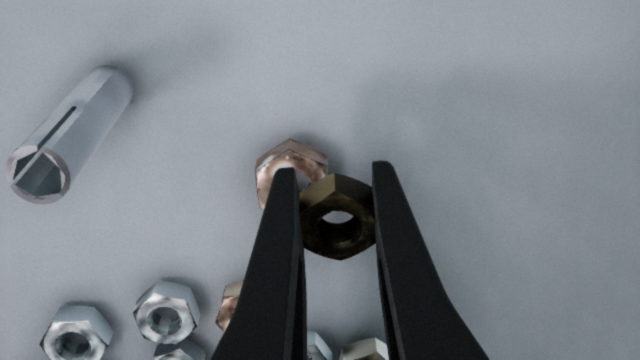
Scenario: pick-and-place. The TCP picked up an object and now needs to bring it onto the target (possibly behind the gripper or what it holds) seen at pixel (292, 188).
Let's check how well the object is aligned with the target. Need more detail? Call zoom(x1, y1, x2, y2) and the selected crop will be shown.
zoom(160, 50, 440, 330)
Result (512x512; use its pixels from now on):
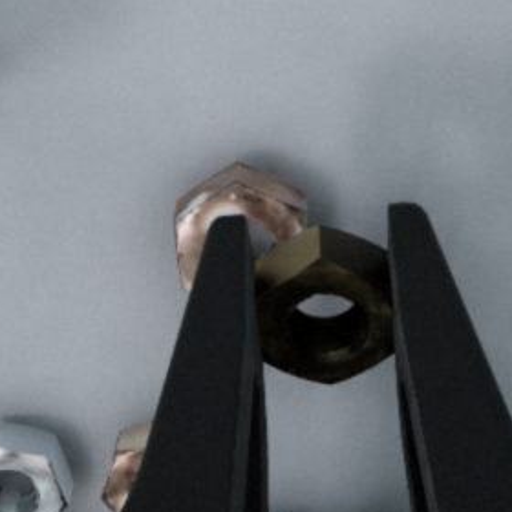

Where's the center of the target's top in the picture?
[242, 253]

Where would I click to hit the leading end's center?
[323, 285]

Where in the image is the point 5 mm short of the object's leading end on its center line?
[325, 314]

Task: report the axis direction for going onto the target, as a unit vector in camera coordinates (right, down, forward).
[-0.01, -0.41, 0.91]

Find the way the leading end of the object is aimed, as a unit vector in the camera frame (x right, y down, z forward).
[-0.01, -0.58, 0.81]

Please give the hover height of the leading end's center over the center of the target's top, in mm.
18 mm

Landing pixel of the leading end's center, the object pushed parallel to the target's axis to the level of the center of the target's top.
[319, 217]

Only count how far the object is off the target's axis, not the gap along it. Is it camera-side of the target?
Yes.

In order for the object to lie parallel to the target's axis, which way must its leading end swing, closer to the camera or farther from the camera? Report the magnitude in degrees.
farther, 12°

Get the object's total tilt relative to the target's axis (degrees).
12°
